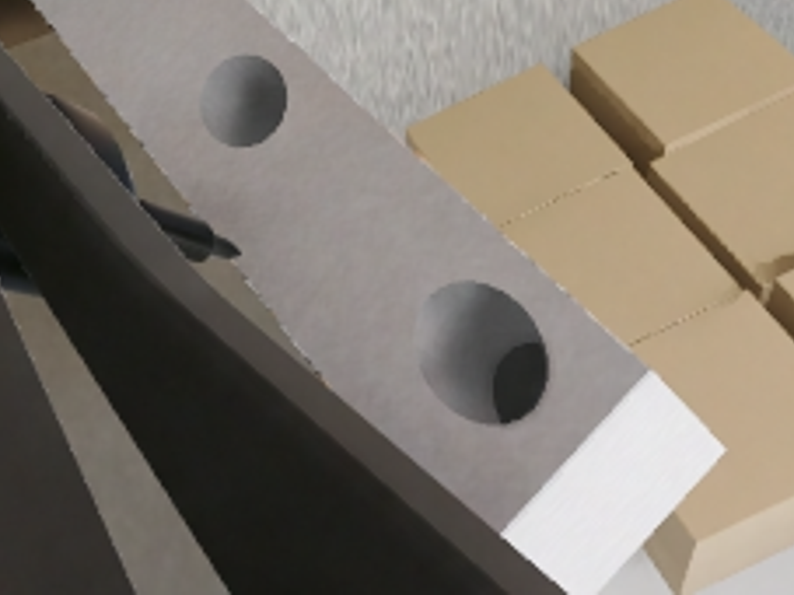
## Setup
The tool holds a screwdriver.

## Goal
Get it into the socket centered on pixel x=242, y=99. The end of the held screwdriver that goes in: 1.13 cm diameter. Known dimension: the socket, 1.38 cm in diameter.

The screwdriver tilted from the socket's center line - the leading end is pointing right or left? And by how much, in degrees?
5.6° right
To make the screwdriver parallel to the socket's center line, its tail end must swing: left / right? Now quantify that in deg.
5.6° right
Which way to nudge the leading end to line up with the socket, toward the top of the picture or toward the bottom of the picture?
up
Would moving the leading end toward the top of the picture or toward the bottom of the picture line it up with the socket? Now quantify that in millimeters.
21.2 mm up
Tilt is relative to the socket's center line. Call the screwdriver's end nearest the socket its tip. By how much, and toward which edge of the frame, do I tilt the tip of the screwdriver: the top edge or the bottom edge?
5.3° toward the bottom edge
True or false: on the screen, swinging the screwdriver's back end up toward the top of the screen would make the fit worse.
False
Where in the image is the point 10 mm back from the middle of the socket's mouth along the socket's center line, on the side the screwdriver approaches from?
(211, 73)
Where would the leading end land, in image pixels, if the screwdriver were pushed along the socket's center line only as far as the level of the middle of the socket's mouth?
(251, 261)
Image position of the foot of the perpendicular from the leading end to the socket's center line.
(230, 89)
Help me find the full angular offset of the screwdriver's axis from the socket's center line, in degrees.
7.7
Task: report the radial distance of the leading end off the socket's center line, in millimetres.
21.5
